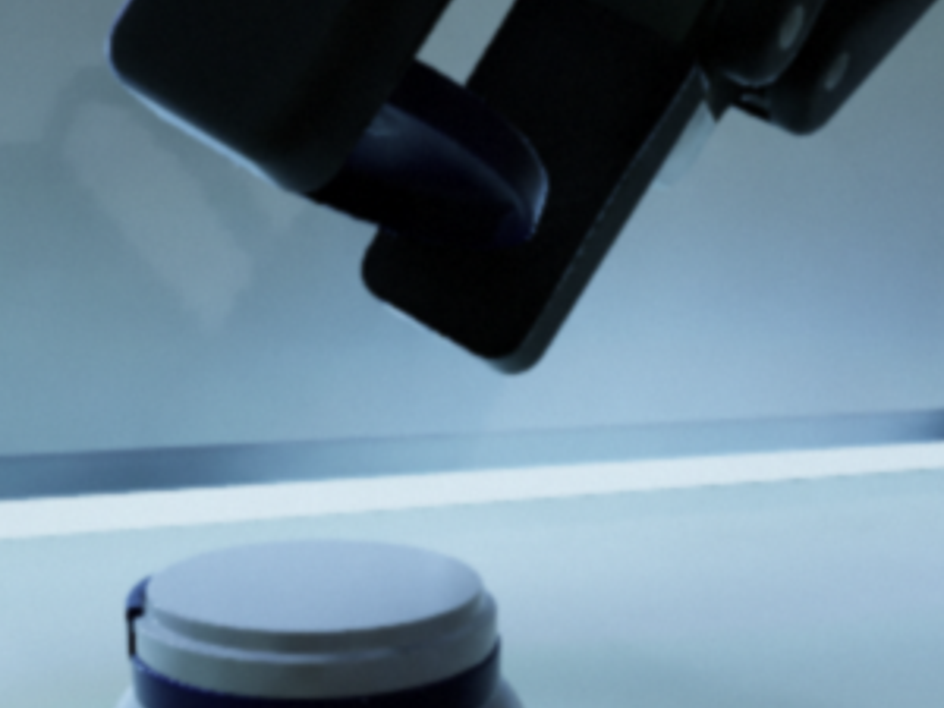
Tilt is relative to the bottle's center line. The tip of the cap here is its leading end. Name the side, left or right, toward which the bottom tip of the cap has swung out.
left
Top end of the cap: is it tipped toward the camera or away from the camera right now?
away
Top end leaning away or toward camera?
away
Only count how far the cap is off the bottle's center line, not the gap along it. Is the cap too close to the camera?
Yes.
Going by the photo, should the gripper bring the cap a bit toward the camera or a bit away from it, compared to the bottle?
A bit away from the camera, 3.7 mm.
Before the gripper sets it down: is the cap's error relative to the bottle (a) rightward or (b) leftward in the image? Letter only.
a
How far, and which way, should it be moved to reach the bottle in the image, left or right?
2.1 mm left
